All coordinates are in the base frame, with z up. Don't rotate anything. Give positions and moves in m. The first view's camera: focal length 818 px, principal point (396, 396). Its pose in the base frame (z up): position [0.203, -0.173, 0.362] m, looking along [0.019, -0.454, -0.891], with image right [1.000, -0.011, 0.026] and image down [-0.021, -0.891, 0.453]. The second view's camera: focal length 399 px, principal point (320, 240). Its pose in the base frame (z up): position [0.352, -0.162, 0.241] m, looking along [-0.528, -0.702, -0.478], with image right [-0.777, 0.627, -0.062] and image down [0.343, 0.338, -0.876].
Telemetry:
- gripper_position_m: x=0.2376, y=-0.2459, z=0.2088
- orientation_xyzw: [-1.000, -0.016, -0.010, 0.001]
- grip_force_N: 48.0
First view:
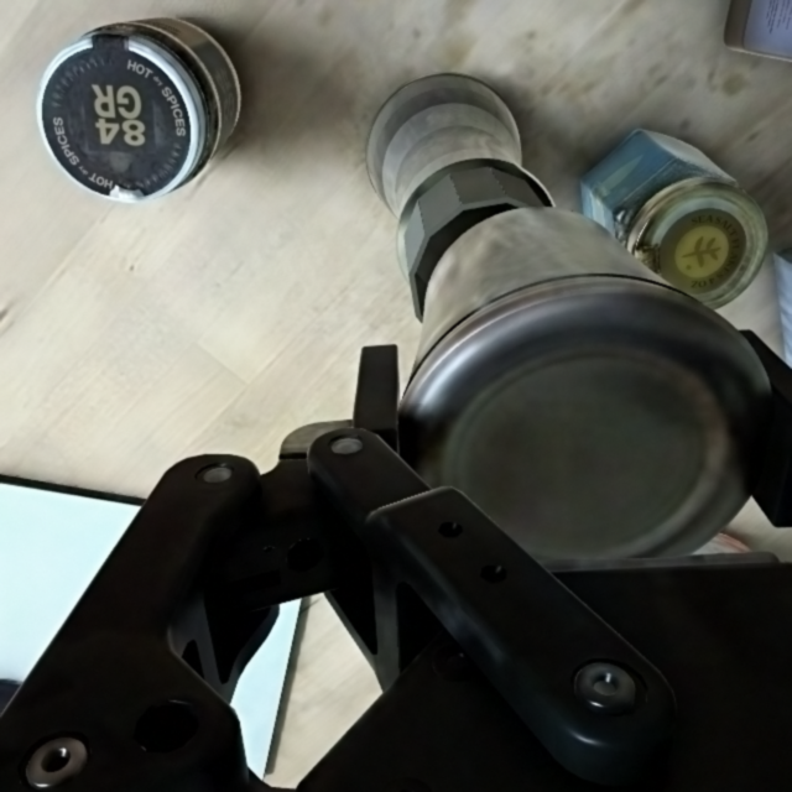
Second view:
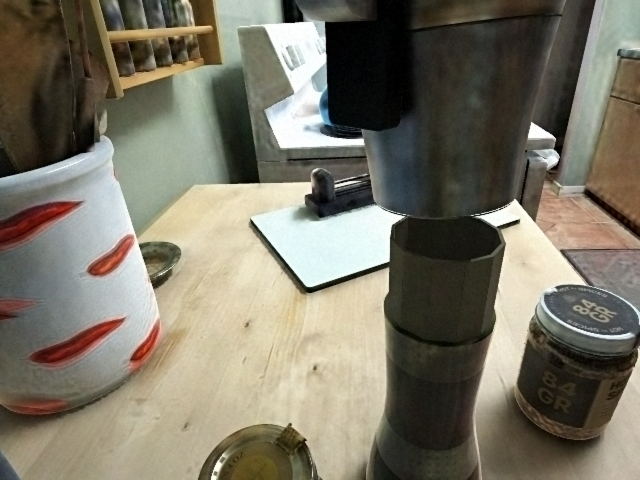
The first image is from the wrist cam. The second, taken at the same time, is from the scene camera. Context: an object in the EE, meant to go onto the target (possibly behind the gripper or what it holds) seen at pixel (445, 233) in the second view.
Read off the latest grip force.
48.0 N

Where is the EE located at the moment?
x=0.2376, y=-0.2459, z=0.2088

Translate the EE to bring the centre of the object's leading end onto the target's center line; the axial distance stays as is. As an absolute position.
x=0.2319, y=-0.2464, z=0.2088

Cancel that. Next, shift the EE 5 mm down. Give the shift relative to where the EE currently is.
x=0.0000, y=0.0000, z=-0.0050
